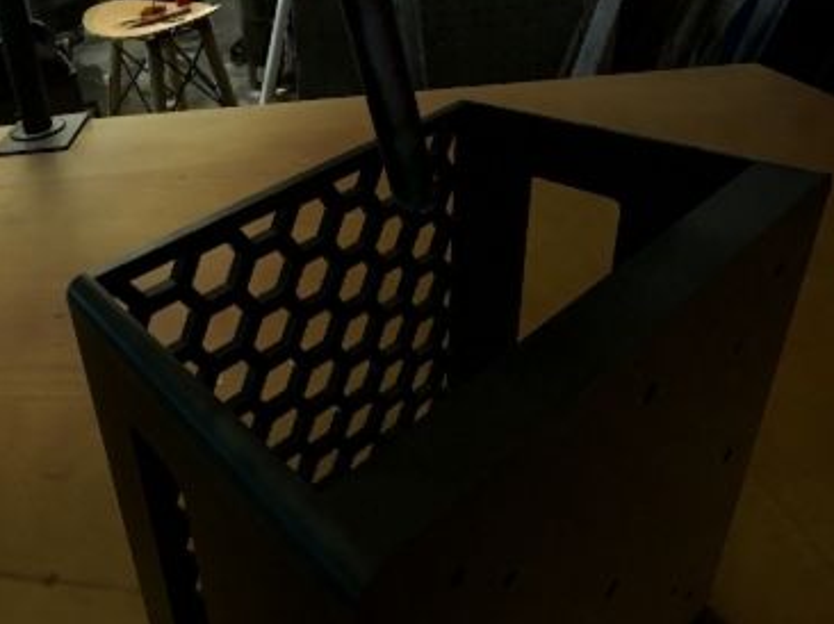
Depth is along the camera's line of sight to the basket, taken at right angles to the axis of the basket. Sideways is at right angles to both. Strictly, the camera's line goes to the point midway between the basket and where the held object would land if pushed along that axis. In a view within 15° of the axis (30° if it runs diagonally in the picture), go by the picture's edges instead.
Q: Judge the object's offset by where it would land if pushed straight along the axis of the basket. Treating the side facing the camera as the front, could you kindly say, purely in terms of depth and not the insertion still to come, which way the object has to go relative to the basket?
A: Toward the front
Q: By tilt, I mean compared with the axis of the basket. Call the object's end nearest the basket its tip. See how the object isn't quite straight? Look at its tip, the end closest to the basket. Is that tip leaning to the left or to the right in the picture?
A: Right
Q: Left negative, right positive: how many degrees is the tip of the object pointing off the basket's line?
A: 10°
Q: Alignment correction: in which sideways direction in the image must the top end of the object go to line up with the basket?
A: Right
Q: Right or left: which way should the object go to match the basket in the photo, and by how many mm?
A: Right, 1.4 mm
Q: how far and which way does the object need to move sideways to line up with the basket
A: 1.4 mm right
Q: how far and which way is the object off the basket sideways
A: 1.4 mm left
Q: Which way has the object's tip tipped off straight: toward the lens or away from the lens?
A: Away from the lens, by 9°.
